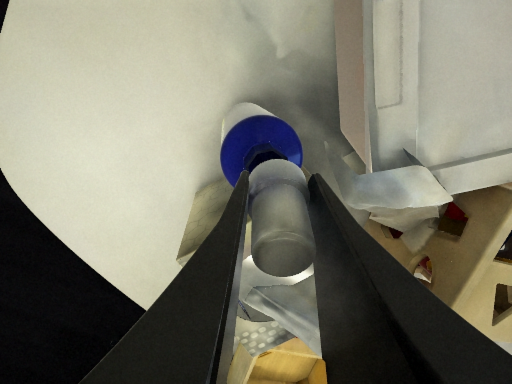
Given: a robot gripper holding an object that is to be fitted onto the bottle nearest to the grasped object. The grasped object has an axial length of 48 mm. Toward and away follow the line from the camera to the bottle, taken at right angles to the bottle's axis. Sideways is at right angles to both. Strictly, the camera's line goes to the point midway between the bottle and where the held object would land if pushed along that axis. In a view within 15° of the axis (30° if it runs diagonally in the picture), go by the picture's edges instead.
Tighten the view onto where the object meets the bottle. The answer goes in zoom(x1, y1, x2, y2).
zoom(230, 120, 420, 310)
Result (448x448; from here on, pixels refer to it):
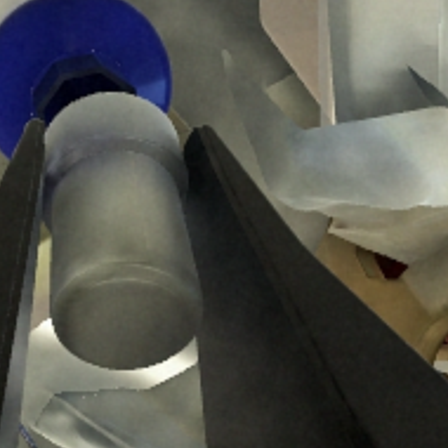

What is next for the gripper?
Swing the object's back end 10.6° right and 7.5° closer to the camera, pivoting on its leading end. Shift the object 5.3 mm closer to the camera. Then push it straight on.
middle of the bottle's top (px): (89, 119)
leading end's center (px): (109, 154)
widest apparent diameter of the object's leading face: 139 px
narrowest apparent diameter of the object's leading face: 119 px
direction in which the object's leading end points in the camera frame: [0.00, -0.54, 0.84]
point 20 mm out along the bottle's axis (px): (105, 149)
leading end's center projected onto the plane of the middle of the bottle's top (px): (101, 138)
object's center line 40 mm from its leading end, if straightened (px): (156, 243)
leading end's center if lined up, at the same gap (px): (97, 133)
